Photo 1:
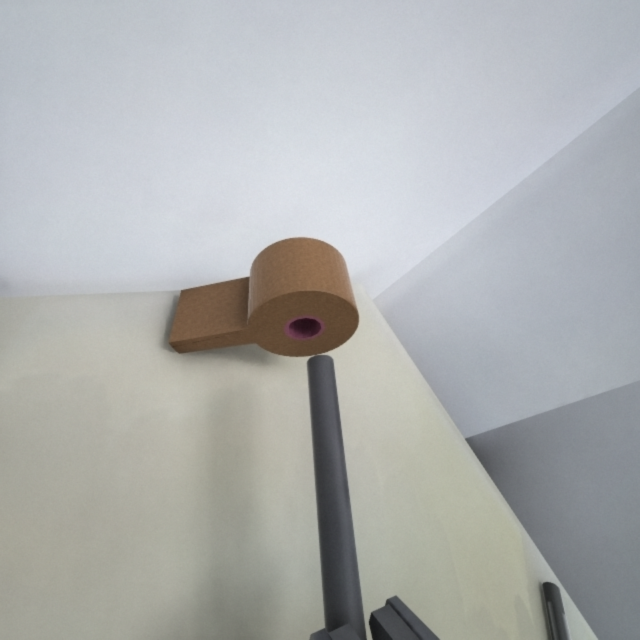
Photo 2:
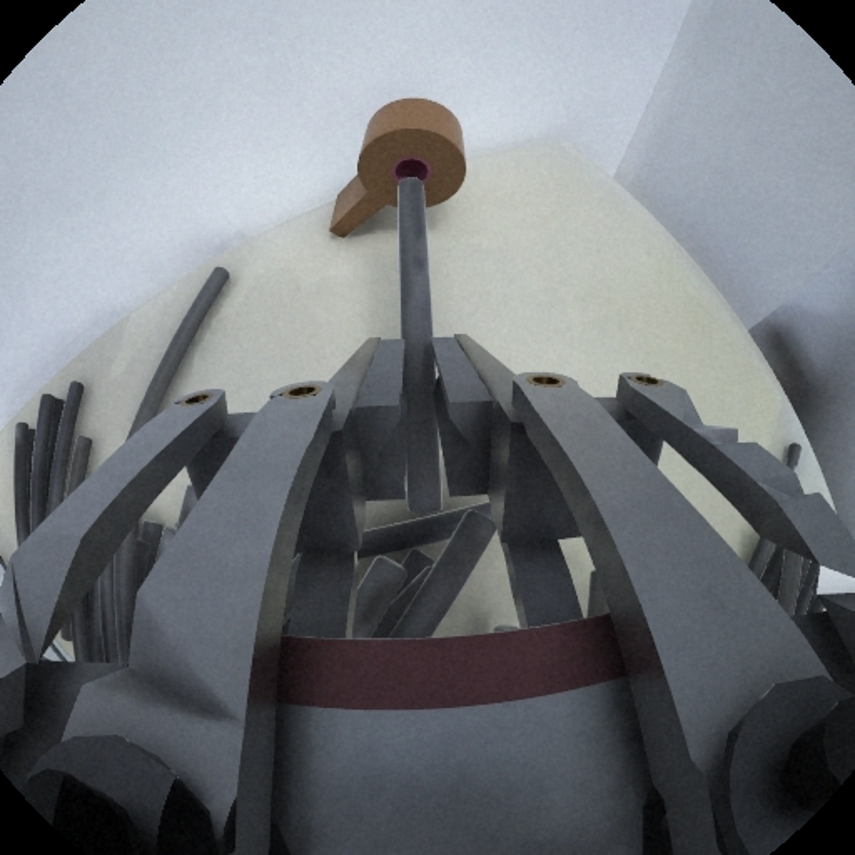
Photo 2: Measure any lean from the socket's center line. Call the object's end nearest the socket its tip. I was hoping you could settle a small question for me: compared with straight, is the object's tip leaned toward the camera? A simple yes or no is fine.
Yes
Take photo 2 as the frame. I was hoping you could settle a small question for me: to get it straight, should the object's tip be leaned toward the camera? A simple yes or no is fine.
No
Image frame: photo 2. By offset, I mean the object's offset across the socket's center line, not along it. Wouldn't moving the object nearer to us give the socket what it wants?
No
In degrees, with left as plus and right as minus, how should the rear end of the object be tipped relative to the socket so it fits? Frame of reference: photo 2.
+4°
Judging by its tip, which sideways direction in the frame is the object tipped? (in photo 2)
Left
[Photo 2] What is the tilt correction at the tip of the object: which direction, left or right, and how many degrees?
Right, 4°
